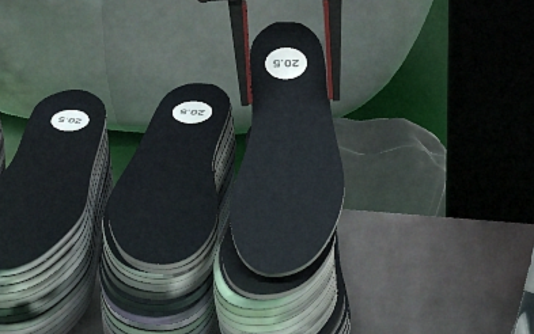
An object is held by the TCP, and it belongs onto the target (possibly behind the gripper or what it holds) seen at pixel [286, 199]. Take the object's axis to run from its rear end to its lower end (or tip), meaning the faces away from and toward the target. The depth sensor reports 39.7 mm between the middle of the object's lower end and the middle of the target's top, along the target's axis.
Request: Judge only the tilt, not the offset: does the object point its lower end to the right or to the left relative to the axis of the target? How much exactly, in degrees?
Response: 0 degrees
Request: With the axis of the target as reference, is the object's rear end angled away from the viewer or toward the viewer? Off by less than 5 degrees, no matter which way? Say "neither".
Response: Toward
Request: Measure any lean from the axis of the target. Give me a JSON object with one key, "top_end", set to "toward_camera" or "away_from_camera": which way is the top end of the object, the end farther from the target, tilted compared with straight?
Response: {"top_end": "toward_camera"}
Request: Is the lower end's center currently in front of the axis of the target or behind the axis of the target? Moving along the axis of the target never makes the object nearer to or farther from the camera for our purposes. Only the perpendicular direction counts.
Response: Behind
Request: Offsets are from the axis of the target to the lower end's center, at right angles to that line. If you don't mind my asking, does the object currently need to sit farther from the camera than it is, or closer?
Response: closer
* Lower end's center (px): [293, 147]
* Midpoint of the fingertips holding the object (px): [290, 100]
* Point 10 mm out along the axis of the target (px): [286, 187]
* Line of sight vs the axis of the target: 57 degrees
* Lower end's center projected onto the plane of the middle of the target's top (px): [294, 195]
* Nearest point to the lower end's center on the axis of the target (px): [285, 151]
